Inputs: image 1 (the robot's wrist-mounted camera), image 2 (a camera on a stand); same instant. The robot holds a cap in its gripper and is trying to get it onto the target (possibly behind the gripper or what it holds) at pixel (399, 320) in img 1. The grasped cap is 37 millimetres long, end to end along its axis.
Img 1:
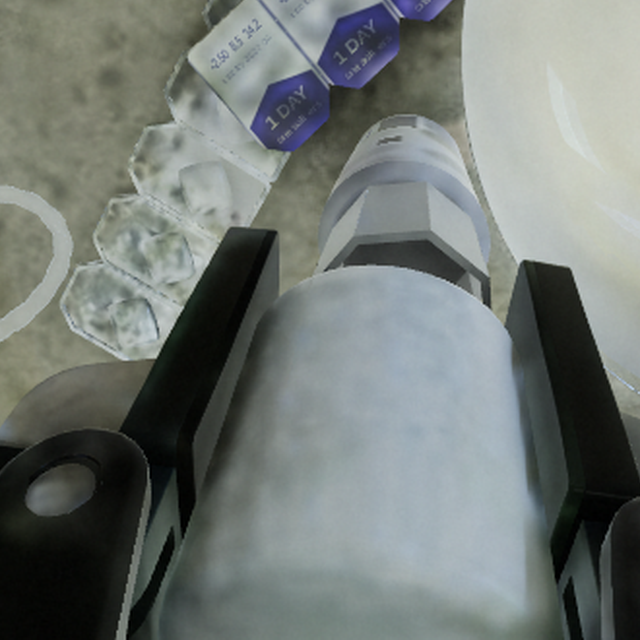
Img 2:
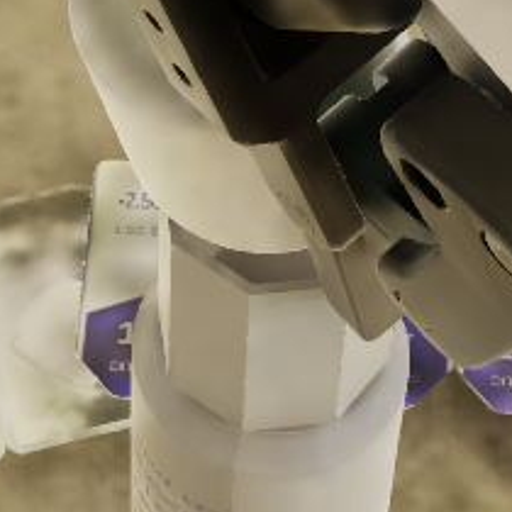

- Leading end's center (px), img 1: (385, 365)
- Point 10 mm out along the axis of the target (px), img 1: (398, 351)
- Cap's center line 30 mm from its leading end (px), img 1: (358, 604)
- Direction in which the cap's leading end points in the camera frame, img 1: [0.08, -0.45, 0.89]
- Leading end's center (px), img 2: (275, 117)
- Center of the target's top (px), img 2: (282, 189)
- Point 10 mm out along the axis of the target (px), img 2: (285, 141)
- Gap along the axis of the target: 13 mm
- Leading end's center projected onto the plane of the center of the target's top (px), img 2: (270, 181)
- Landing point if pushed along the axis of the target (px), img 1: (389, 321)
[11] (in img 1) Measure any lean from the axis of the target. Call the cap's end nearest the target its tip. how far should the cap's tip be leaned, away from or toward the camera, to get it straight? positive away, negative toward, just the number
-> +15°
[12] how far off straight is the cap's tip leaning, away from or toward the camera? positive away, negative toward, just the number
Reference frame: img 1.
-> -15°
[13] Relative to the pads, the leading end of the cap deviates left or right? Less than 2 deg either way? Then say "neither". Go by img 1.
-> neither
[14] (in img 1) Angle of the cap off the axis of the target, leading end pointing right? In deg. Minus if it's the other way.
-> 1
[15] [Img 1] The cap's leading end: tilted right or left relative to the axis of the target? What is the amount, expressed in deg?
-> Right, 1 deg
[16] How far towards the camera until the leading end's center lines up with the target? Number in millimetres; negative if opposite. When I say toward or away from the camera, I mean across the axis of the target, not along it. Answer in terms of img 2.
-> 1
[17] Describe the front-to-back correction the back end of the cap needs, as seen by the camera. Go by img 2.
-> Leaning away from the camera
